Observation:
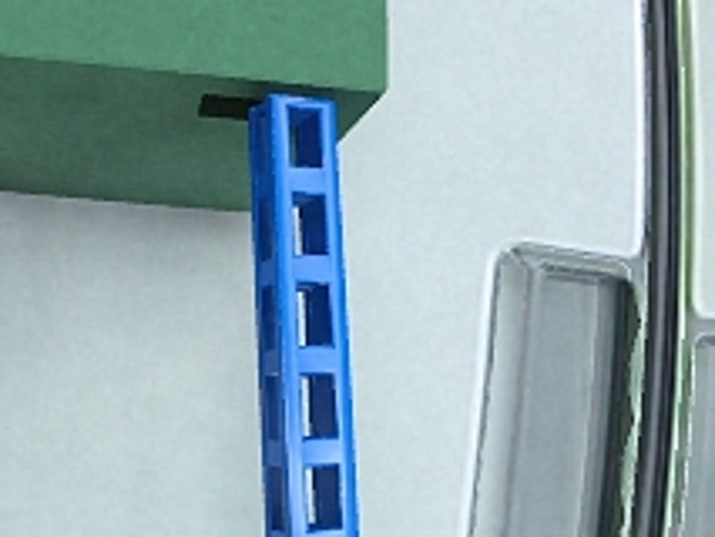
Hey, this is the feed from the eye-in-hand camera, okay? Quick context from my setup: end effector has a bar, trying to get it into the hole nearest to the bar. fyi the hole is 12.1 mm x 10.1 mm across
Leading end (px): (290, 104)
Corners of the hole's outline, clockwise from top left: (202, 93), (289, 102), (275, 123), (194, 115)
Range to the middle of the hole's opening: 13.2 cm
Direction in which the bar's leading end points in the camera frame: [-0.05, -0.95, 0.30]
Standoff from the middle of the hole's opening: 1 mm
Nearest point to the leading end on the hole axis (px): (240, 115)
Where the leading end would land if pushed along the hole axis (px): (291, 98)

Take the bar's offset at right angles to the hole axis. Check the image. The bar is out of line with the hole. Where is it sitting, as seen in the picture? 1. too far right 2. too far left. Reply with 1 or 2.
1

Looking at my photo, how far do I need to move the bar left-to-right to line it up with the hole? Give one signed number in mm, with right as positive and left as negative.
-7 mm

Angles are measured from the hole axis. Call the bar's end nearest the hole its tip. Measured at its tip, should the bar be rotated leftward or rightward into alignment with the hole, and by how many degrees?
Rightward, 5°

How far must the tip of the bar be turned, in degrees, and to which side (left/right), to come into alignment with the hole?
5 degrees, right

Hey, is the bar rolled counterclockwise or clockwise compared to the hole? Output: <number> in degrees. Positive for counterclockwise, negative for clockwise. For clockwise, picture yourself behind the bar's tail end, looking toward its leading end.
-14

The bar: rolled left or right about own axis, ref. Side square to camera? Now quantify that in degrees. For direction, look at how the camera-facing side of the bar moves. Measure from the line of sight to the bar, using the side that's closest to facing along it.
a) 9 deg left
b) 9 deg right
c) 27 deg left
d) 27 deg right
d

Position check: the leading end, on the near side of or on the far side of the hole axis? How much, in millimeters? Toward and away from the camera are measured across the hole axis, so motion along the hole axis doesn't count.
Near side, 6 mm

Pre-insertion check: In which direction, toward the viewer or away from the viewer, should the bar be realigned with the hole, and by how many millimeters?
Away from the viewer, 6 mm
